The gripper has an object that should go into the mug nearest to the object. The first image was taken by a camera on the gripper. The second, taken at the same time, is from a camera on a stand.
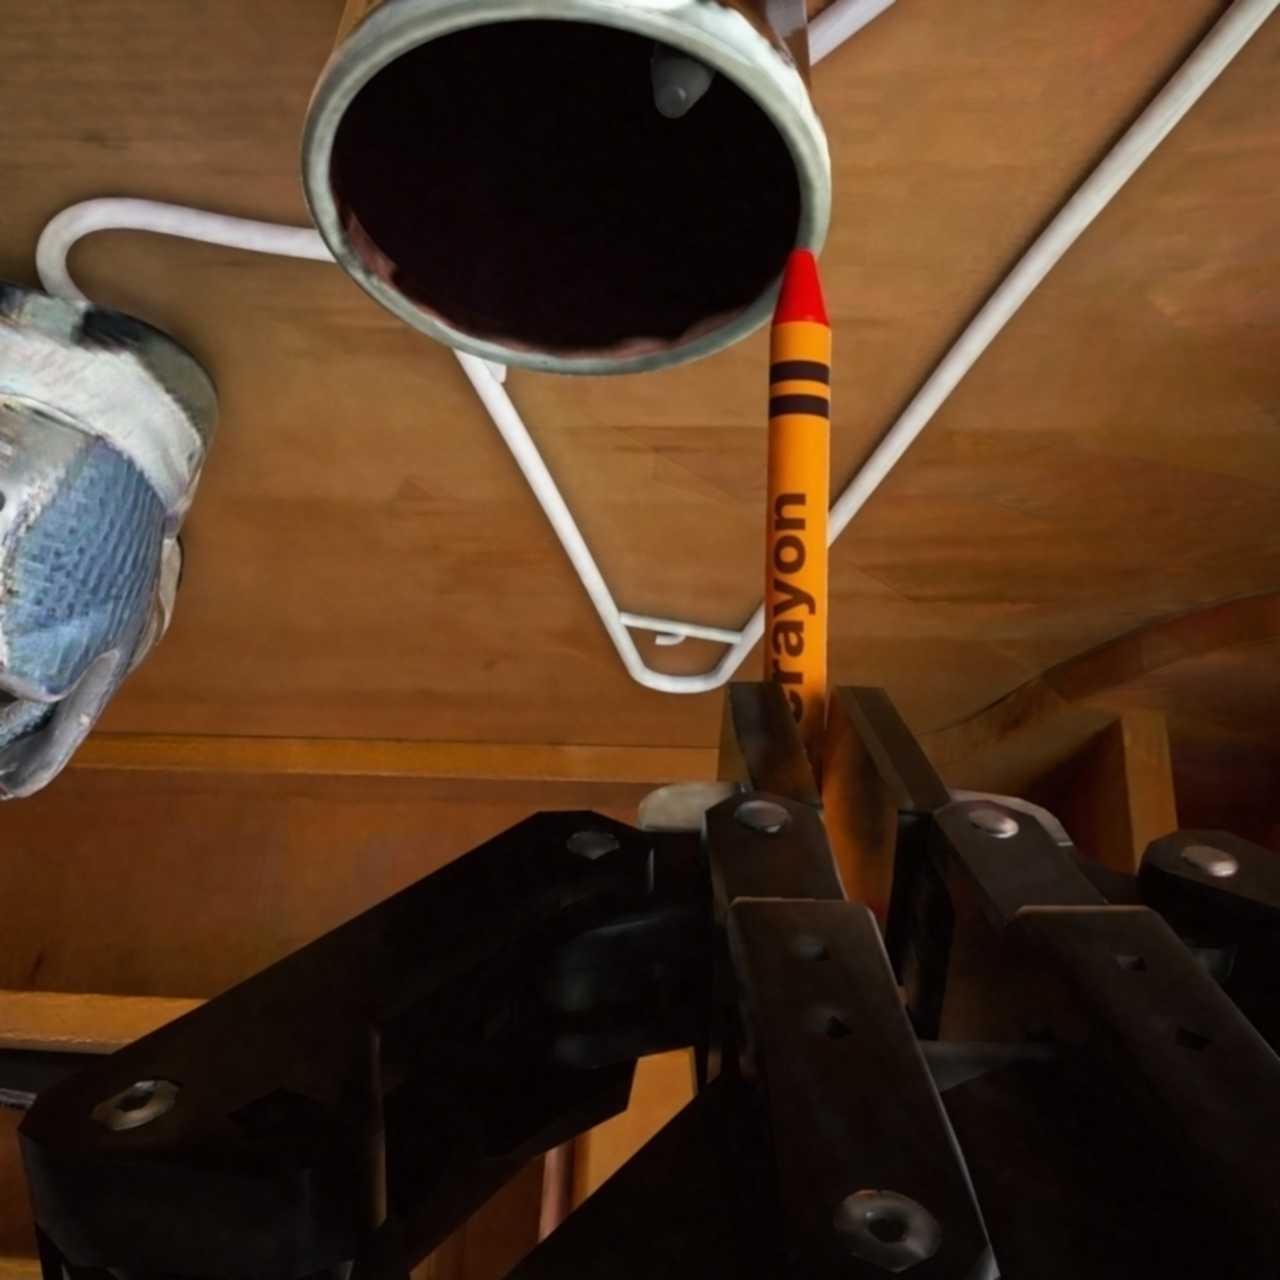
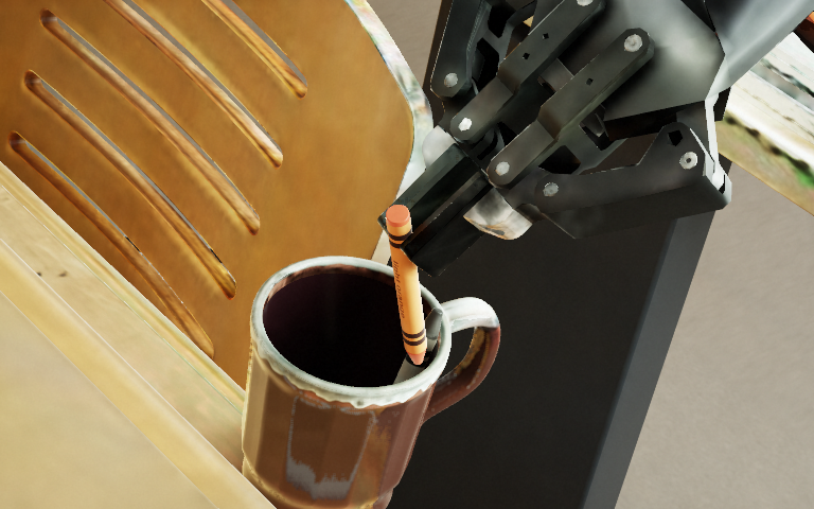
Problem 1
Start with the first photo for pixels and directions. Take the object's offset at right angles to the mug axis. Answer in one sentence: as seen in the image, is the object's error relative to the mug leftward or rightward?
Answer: Its error is rightward.
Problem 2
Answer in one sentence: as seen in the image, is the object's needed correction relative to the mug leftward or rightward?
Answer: Its needed correction is leftward.
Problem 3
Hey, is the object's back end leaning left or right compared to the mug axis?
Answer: Right
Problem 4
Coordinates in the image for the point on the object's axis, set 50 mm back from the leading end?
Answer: (795, 615)
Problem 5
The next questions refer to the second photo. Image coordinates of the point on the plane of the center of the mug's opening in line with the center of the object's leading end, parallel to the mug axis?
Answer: (414, 374)
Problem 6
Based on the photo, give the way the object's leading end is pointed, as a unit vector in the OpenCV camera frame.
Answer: [0.08, 0.58, 0.81]
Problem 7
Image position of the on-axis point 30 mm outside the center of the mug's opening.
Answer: (365, 261)
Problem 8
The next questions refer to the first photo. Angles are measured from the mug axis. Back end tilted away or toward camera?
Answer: away
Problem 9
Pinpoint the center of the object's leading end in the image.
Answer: (801, 251)
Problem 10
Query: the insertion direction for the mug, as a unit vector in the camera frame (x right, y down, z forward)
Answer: [0.06, -0.91, 0.42]
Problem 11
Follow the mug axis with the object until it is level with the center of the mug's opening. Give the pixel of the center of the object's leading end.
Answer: (801, 215)
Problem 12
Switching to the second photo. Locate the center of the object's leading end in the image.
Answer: (418, 361)
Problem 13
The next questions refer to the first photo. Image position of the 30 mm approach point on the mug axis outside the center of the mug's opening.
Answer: (546, 398)
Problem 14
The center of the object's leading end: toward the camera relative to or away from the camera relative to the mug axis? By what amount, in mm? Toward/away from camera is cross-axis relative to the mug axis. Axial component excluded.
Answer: Toward, 4 mm
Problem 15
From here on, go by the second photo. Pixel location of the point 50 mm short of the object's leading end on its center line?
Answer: (406, 281)
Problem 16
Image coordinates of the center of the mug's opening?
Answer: (352, 321)
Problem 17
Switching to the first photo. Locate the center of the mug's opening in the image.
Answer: (564, 222)
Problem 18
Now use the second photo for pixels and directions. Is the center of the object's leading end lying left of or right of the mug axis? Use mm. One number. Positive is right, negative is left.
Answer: 26
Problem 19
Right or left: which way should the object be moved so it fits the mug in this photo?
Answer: left
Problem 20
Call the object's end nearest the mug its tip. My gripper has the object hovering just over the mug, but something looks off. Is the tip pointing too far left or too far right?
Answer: Too far right.
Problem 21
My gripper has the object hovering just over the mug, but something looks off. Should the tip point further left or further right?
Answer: Further left.
